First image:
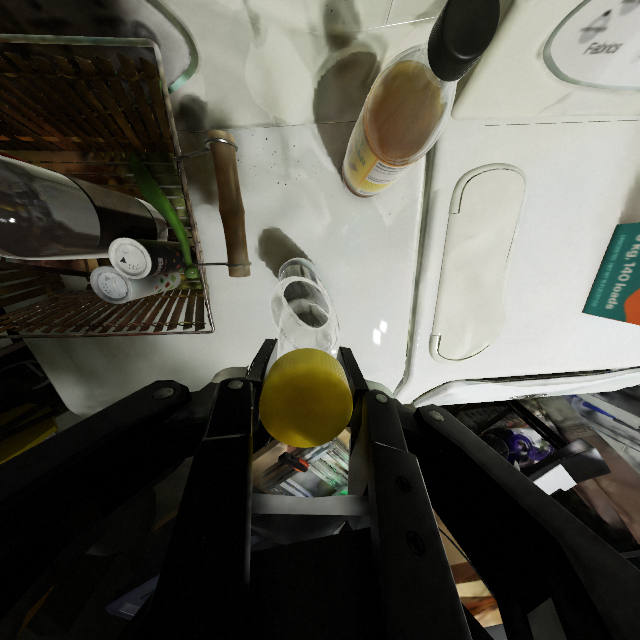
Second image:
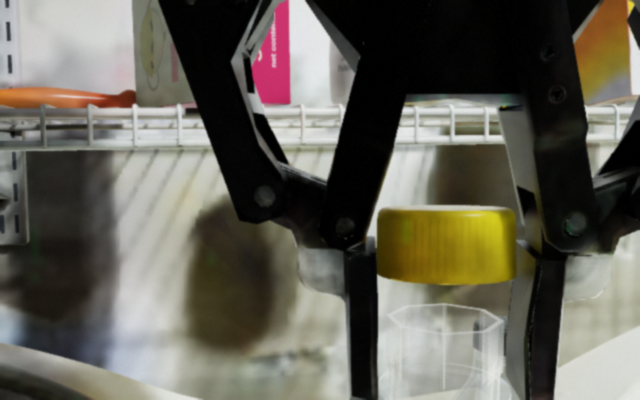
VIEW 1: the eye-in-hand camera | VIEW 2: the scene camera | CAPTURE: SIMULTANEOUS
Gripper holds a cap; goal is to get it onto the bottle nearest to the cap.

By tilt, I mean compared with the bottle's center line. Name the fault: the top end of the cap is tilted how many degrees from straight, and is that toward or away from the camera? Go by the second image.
3 degrees away from the camera

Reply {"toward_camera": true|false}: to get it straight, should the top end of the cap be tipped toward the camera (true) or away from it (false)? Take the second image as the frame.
{"toward_camera": true}
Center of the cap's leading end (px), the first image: (306, 384)
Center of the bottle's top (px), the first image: (306, 371)
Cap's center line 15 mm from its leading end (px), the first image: (306, 408)
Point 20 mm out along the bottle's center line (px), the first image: (306, 400)
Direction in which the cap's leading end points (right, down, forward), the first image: [-0.06, -0.26, 0.96]
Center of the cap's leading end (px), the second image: (444, 274)
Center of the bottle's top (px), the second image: (444, 317)
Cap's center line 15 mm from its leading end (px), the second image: (445, 214)
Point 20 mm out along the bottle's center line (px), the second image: (445, 239)
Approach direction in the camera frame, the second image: [0.00, 1.00, 0.09]
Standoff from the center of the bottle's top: 11.1 mm
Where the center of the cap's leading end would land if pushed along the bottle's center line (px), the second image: (444, 316)
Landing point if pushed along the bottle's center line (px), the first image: (307, 370)
